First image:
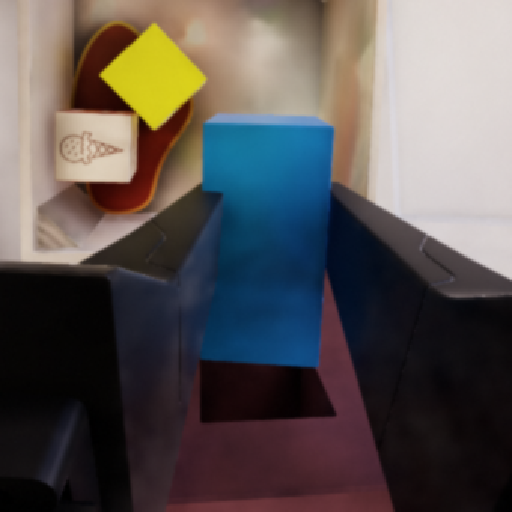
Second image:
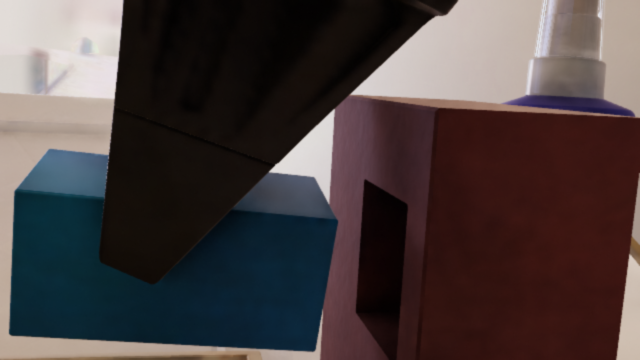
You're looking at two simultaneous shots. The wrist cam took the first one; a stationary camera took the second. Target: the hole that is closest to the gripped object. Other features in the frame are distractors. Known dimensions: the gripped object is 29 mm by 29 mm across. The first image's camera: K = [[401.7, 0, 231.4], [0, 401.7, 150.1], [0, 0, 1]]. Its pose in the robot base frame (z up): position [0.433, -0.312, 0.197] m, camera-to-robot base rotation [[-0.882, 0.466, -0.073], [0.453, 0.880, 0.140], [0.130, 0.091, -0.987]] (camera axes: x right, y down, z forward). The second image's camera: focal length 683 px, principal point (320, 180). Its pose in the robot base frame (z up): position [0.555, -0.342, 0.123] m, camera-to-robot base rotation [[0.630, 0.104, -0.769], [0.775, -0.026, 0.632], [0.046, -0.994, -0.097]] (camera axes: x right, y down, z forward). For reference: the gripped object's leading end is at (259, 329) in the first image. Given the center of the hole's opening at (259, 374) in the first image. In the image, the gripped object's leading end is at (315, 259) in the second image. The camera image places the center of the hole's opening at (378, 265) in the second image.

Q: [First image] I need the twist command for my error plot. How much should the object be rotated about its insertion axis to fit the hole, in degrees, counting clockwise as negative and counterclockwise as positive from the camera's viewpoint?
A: 9°
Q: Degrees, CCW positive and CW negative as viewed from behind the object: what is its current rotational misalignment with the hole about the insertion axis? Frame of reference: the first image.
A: -9°
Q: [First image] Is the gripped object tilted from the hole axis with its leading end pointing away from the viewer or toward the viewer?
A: Away
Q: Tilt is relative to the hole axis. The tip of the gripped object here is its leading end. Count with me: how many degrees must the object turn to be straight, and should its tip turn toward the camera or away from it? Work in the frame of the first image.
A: 4 degrees, toward the camera.
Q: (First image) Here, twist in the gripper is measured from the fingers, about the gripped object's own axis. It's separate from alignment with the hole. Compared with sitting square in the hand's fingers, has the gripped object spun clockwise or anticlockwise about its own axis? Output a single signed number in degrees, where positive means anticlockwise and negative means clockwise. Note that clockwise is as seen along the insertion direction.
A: -3
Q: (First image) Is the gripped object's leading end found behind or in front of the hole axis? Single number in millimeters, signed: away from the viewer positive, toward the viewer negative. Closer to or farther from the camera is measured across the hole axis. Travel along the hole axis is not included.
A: -1.6
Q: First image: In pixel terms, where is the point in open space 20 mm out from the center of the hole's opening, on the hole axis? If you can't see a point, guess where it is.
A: (261, 307)
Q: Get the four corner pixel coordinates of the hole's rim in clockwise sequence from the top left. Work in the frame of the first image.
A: (199, 343), (302, 339), (337, 416), (200, 423)
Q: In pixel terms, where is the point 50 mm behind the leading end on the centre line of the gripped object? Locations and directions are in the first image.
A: (265, 153)
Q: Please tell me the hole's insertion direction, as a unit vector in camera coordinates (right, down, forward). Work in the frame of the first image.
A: [-0.01, 1.00, 0.09]
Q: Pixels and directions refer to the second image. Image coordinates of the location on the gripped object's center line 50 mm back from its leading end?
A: (75, 239)
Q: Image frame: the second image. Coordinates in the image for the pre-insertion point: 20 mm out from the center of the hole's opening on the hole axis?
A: (290, 264)
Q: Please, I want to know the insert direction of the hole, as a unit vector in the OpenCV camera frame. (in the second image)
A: [0.98, 0.03, 0.20]
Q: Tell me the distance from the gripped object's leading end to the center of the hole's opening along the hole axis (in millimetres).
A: 14.5 mm
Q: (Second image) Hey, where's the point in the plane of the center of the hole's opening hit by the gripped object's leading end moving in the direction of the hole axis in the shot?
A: (379, 259)
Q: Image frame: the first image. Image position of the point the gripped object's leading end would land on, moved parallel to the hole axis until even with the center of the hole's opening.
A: (257, 378)
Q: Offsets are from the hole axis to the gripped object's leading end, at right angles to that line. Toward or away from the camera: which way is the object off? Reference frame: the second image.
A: Toward the camera
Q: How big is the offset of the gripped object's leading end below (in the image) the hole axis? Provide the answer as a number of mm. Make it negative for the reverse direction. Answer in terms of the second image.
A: -1.3
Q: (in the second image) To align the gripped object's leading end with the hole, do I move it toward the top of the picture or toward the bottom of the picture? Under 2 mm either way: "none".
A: none
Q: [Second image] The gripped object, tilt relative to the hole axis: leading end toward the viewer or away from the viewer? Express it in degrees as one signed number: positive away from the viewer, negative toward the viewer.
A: 1
